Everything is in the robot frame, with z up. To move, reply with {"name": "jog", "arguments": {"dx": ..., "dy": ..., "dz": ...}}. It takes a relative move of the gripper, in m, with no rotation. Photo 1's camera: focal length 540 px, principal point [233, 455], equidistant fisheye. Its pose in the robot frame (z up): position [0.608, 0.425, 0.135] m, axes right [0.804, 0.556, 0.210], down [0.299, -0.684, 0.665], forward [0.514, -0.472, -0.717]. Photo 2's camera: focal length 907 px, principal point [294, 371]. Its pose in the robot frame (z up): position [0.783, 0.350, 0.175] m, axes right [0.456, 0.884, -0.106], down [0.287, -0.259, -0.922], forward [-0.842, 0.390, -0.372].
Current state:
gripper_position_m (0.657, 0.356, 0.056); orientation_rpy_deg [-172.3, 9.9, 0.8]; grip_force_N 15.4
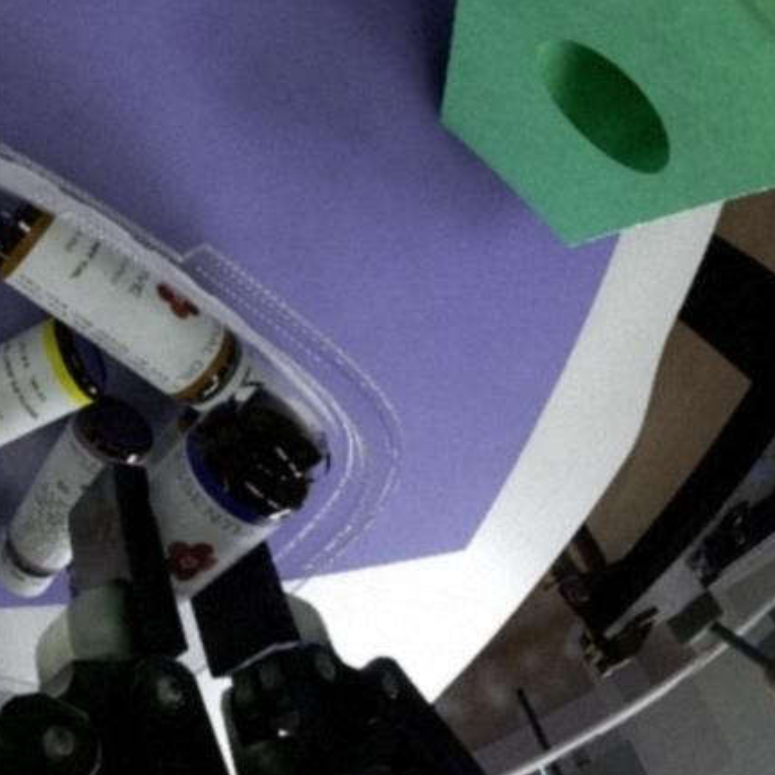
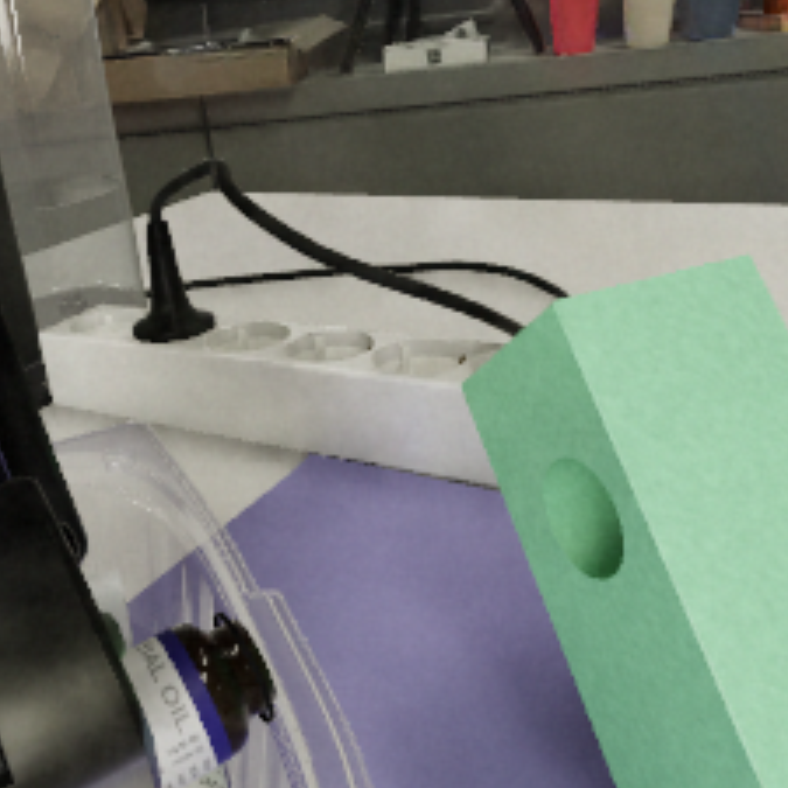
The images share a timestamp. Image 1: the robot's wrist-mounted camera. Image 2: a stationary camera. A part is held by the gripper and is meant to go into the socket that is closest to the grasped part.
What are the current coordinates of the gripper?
(0.657, 0.356, 0.056)
